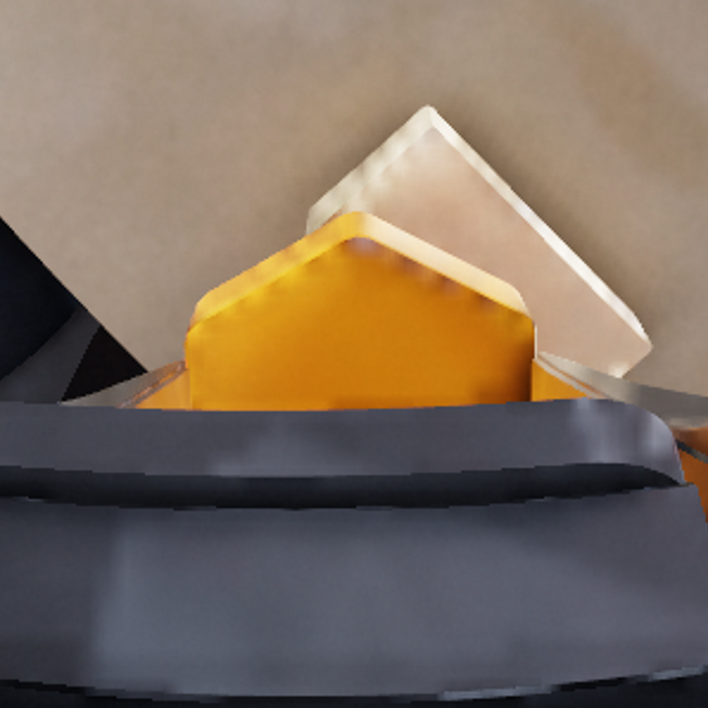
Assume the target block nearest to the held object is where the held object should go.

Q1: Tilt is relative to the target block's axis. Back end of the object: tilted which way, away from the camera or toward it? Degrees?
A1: Toward the camera, 5.4°
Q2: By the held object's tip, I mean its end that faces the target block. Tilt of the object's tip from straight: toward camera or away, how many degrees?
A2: Away, 5.4°
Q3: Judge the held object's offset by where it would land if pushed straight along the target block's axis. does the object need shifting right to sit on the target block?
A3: yes
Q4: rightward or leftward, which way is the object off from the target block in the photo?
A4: leftward
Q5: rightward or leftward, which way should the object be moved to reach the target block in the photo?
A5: rightward
